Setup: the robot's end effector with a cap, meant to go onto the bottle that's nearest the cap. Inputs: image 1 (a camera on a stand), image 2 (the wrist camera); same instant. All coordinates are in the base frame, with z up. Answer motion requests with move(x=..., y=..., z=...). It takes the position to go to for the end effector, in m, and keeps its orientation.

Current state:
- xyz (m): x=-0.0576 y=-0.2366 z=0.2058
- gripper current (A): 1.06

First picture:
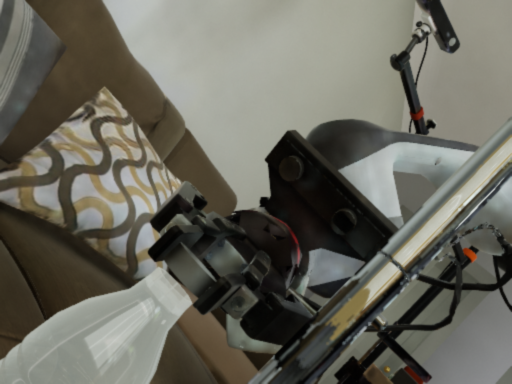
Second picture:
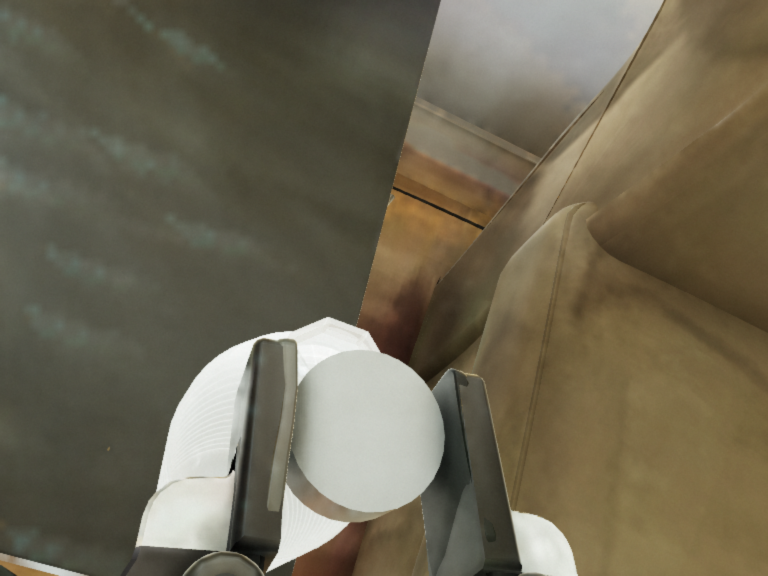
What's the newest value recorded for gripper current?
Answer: 1.06 A
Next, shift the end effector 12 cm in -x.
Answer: move(x=-0.1776, y=-0.2366, z=0.2058)
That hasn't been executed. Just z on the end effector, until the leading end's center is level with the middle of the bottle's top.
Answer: move(x=-0.0576, y=-0.2366, z=0.2030)
